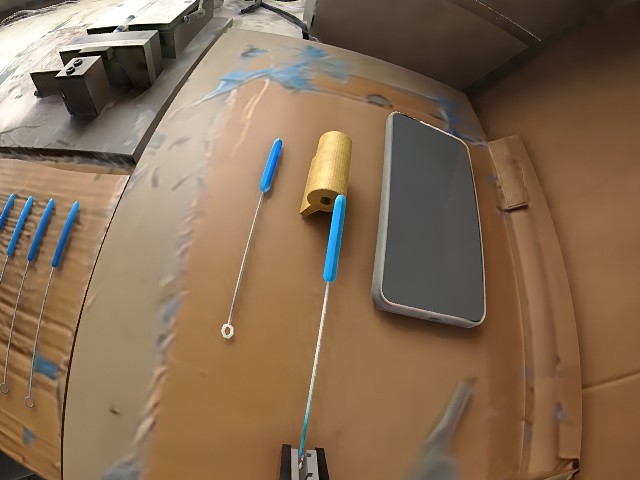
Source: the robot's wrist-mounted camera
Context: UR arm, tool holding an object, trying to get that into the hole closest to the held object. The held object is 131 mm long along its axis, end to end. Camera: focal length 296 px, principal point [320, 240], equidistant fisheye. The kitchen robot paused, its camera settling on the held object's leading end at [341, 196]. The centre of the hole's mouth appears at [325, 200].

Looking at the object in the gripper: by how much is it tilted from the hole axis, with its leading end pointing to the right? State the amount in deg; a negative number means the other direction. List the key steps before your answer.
Leading end at [341, 196]
50 mm back along its center line: [327, 292]
If it were straight, that would be at [327, 289]
The difference has a component of 0.1 px to the left
At about 2.29 px/mm, that's 0.1 / 2.29 = 0.0 mm
Its back end leans asin(0.0 / 50) = 0° that way
=> 0

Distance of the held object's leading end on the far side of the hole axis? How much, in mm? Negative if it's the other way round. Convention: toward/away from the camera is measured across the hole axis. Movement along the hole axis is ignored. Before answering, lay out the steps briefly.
Leading end at [341, 196], hole at [325, 200]
Gap along the axis ≈ 1.4 mm
Pushed straight in, it lands at [341, 193]
Its miss has a component of 9.4 px nearer to the camera
Scale that way ≈ 1.12 px/mm
Offset = 9.4 / 1.12 = 8.4 mm
=> -8.4

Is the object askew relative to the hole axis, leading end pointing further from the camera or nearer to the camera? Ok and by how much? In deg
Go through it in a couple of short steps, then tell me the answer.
Leading end at [341, 196]
50 mm back along its center line: [327, 292]
If it were straight, that would be at [327, 289]
The difference has a component of 2.8 px further from the camera
At about 0.7 px/mm, that's 2.8 / 0.7 = 4.0 mm
Its back end leans asin(4.0 / 50) = 5° that way, so its leading end points nearer to the camera
=> 5 degrees nearer

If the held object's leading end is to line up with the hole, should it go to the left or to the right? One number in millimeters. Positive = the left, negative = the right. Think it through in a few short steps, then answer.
Leading end at [341, 196], hole at [325, 200]
Gap along the axis ≈ 1.4 mm
Pushed straight in, it lands at [341, 193]
Its miss has a component of 14.5 px to the right
Scale that way ≈ 1.91 px/mm
Offset = 14.5 / 1.91 = 7.6 mm
=> 7.6

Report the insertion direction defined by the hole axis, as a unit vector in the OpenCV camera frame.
[0.15, -0.88, 0.46]

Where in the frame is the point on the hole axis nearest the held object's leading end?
[325, 203]
